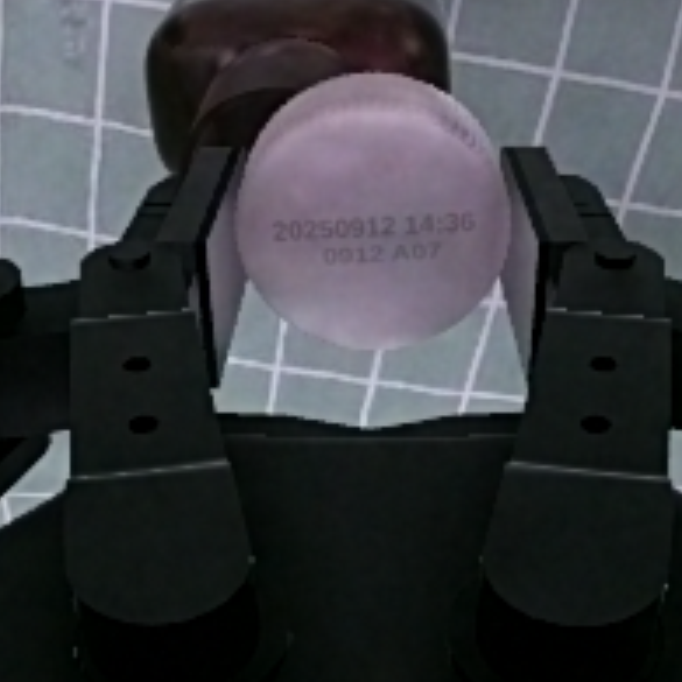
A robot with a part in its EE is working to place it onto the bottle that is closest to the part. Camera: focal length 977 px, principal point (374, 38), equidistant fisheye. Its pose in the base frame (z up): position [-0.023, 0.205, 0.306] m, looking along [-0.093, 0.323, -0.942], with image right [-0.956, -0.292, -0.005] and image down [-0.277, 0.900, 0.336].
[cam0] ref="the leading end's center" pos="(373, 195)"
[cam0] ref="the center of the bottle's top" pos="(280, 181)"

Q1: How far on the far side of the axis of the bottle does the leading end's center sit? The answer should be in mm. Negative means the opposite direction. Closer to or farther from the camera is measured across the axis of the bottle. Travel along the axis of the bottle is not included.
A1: -3.2
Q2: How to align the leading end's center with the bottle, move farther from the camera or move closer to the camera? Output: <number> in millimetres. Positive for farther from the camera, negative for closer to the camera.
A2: 3.2
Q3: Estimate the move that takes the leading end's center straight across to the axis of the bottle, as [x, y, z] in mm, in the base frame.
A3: [14.6, 6.0, 0.0]
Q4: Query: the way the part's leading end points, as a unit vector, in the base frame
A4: [-0.03, 0.10, -0.99]
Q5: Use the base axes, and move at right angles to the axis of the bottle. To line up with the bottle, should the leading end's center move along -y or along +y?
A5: +y
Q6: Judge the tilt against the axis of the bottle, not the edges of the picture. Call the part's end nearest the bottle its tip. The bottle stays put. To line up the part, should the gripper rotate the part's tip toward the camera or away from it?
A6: Rotate the tip 6° toward the camera.
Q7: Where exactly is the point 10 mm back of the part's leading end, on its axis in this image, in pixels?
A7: (373, 221)
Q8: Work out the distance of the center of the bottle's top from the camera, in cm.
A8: 16.5 cm
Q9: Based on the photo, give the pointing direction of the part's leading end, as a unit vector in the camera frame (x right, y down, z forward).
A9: [0.00, -0.24, 0.97]
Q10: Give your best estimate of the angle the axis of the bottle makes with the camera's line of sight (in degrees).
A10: 29
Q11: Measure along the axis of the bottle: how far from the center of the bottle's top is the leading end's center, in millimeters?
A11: 7.4 mm
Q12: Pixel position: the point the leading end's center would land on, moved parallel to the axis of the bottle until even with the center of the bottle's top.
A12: (373, 174)
